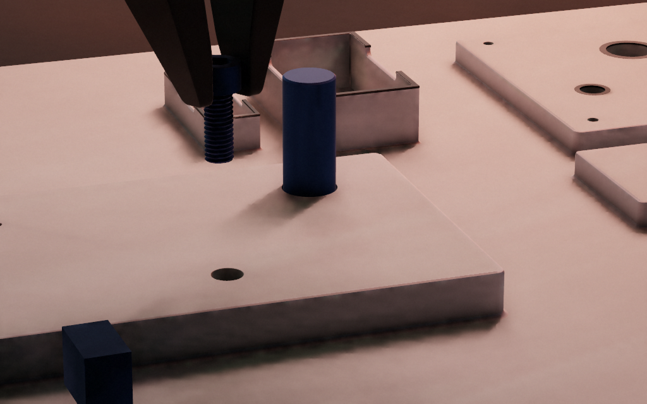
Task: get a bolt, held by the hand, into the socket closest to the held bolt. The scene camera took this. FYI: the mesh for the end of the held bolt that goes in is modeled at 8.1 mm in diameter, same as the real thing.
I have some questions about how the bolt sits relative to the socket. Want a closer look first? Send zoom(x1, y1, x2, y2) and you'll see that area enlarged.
zoom(40, 40, 330, 330)
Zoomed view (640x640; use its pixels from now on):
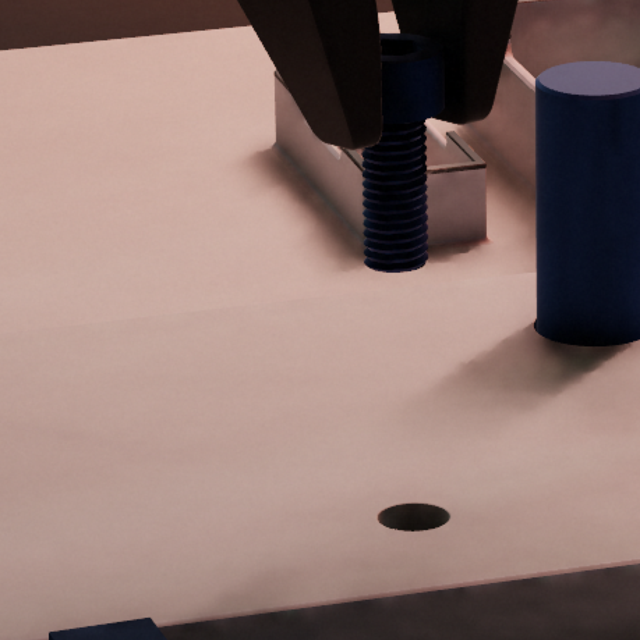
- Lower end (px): (396, 263)
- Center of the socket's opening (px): (413, 516)
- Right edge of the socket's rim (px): (449, 515)
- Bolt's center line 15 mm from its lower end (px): (394, 149)
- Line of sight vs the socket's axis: 67 deg
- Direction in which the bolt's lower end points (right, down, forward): [0.00, 0.93, 0.36]
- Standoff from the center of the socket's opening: 32.1 mm
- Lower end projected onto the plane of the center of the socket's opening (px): (399, 500)
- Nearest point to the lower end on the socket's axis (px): (410, 278)

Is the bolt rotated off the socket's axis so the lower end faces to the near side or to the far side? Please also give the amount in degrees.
0 deg

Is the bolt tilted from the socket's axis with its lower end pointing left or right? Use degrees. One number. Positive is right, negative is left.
0

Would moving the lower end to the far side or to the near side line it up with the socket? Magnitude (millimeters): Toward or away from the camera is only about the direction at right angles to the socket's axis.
5.5 mm to the near side
